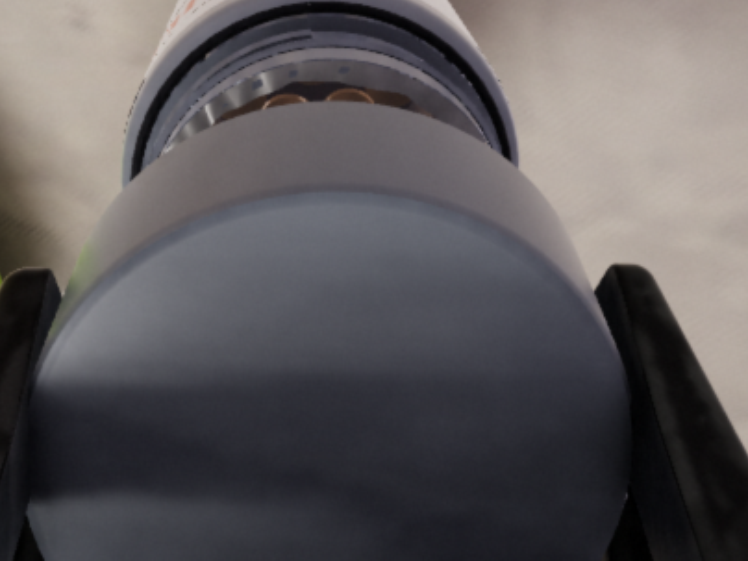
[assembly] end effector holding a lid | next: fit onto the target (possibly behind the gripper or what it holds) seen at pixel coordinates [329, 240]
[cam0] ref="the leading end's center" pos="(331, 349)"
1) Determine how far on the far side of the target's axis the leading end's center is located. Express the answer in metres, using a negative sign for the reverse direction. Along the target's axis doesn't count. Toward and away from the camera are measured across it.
0.002
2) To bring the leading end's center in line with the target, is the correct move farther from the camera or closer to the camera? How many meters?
Closer, 0.002 m
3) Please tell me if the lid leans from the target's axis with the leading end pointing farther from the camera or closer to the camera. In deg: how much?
Closer, 4.4°
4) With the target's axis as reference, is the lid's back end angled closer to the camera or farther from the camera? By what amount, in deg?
Farther, 4.4°
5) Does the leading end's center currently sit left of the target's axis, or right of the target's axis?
Left
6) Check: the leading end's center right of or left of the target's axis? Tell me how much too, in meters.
Left, 0.001 m
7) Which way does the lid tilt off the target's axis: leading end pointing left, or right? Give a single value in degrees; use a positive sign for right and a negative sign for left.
1.9
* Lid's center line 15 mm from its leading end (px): (332, 449)
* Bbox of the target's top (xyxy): [139, 62, 513, 410]
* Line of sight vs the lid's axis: 31.4°
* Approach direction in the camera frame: [-0.10, -0.21, 0.97]
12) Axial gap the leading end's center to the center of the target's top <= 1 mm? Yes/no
No
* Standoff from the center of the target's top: 0.021 m
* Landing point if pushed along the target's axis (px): (324, 258)
